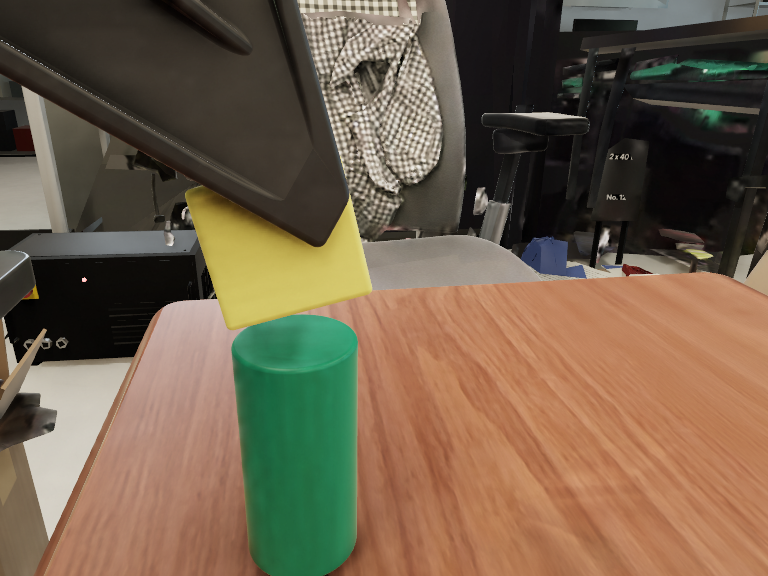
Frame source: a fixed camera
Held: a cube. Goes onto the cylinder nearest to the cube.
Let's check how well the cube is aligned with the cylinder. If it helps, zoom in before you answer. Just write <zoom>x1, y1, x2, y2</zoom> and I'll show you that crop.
<zoom>230, 160, 460, 390</zoom>
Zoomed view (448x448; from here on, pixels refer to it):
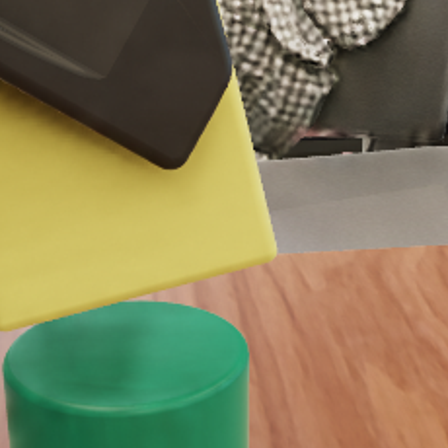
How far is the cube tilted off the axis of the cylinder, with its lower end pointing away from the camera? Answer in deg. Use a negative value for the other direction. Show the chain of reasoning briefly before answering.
If it were straight, the cube would be seen about 67° from end-on
It's seen about 77° from end-on
Its top leans 77 - 67 = 10° further from the camera, so its lower end points nearer to the camera
So: -10
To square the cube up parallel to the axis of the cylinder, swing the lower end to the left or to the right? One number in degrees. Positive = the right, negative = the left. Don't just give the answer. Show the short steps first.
Lower end at (139, 266)
10 mm back along its center line: (116, 183)
If it were straight, that would be at (136, 183)
The difference has a component of 20.2 px to the left
At about 9.01 px/mm, that's 20.2 / 9.01 = 2.2 mm
Its top leans asin(2.2 / 10) = 13° that way, so its lower end points to the right
So: -13
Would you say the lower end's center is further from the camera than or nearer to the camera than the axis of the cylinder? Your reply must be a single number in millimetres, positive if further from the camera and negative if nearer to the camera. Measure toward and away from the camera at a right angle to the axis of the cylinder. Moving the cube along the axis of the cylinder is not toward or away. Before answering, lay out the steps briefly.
Lower end at (139, 266), cylinder at (127, 348)
Gap along the axis ≈ 11.5 mm
Pushed straight on, it lands at (143, 355)
Its miss has a component of 8.1 px nearer to the camera
Scale that way ≈ 3.79 px/mm
Offset = 8.1 / 3.79 = 2.1 mm
So: -2.1
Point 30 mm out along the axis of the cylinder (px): (116, 104)
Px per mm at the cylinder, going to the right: 8.4
